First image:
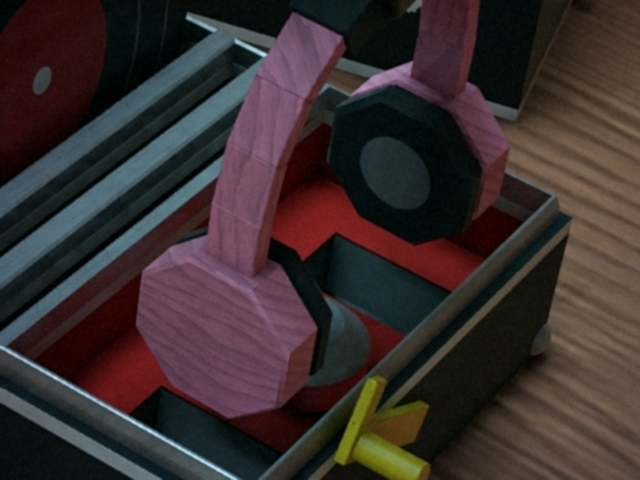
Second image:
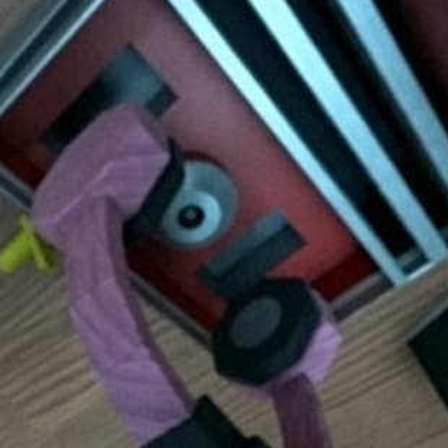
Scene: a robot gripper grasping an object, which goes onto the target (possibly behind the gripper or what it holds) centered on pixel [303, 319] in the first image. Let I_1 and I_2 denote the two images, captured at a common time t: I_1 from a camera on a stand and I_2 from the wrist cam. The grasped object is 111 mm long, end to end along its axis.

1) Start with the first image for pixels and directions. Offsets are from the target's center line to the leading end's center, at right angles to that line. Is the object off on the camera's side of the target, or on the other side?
the other side
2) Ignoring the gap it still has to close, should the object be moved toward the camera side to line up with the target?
Yes
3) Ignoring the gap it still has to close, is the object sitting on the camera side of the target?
No
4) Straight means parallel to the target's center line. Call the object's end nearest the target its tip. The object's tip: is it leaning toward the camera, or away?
away
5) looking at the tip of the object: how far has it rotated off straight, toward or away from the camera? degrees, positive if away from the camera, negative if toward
+2°
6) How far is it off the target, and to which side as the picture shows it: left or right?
2.8 mm to the right
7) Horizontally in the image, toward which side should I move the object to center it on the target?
The left.
